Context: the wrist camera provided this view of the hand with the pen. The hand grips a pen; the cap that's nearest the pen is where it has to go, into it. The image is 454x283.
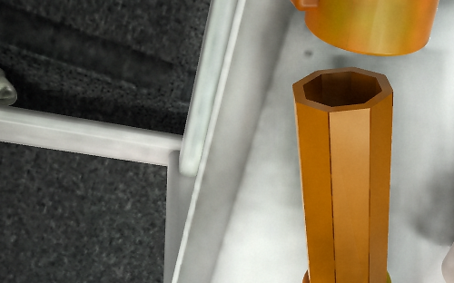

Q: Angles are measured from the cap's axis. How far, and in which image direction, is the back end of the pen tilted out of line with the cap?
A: 11° to the right

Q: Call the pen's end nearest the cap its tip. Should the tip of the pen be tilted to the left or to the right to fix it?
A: The tip should be tilted to the right.

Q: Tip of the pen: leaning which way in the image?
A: Left

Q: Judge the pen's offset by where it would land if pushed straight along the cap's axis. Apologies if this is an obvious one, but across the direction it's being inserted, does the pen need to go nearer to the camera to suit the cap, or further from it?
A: further

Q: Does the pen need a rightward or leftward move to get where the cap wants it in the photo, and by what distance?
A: Rightward, 2 mm

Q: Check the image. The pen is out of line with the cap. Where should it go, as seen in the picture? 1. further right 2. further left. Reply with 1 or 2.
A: 1

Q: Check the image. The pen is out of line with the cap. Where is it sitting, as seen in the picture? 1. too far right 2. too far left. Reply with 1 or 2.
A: 2
